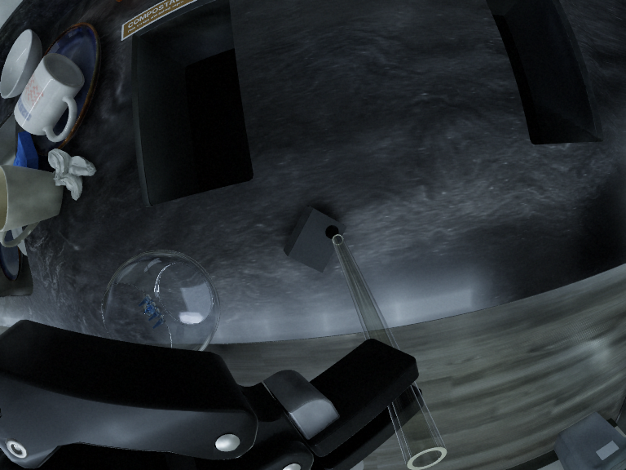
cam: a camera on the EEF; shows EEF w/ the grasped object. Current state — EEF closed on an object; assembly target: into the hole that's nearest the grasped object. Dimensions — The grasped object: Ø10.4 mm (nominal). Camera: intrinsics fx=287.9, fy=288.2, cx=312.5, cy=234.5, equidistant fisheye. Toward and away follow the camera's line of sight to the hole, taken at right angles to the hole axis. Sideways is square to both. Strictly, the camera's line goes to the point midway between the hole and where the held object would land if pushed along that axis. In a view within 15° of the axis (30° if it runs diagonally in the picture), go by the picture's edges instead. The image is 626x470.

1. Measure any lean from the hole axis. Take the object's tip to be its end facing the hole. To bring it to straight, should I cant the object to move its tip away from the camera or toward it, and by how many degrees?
Tip toward the camera, 8.9°
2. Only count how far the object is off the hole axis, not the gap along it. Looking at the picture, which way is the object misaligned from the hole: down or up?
Down
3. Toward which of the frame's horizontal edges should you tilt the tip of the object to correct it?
Toward the bottom edge
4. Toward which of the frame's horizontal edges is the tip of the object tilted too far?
Toward the top edge
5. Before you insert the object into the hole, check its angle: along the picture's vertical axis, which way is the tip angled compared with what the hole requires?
Up
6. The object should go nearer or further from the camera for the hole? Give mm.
Nearer, 7 mm.
